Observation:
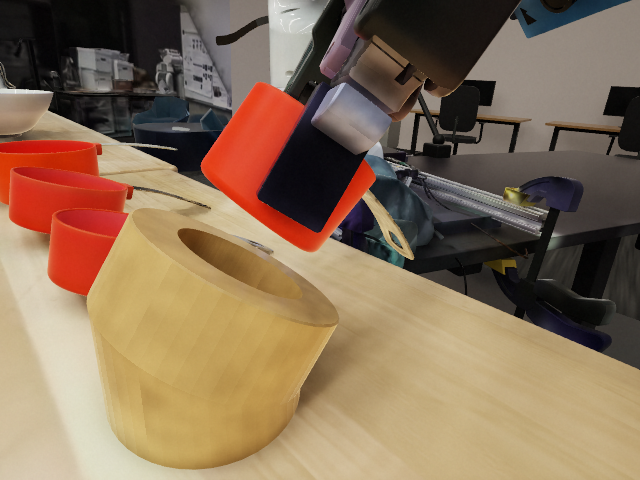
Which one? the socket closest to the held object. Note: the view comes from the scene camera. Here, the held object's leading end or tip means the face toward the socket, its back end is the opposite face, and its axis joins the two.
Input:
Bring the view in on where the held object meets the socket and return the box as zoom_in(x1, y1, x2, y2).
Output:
zoom_in(40, 50, 340, 350)
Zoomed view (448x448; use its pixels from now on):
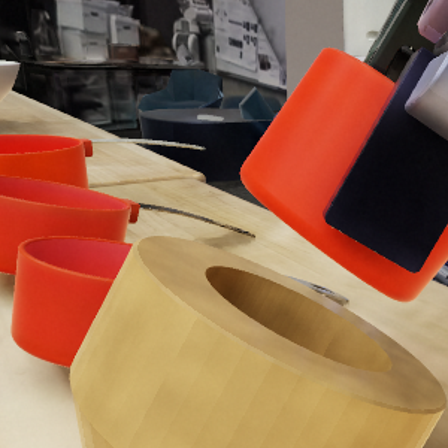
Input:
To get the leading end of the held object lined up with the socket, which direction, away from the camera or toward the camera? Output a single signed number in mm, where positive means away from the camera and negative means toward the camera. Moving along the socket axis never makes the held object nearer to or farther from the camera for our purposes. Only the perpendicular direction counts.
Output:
8.7
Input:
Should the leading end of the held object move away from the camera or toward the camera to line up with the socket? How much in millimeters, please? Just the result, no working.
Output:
8.7 mm away
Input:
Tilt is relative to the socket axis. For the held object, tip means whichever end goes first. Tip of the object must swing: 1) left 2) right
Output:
2
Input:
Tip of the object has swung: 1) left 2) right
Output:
1
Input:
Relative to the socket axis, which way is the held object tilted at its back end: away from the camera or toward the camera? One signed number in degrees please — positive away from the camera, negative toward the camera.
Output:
1
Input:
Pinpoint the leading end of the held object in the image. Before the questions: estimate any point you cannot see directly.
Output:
x=324, y=243
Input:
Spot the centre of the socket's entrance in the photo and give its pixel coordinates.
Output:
x=302, y=316
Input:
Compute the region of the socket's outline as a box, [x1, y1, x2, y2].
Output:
[205, 266, 391, 371]
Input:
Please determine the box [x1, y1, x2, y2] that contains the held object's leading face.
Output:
[236, 178, 405, 307]
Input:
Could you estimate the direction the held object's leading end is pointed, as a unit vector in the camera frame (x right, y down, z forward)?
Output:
[-0.61, 0.79, 0.03]
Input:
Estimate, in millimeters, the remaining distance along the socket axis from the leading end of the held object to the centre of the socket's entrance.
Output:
20.2 mm
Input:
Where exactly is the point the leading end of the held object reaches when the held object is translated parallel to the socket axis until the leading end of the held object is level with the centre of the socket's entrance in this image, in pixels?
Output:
x=284, y=316
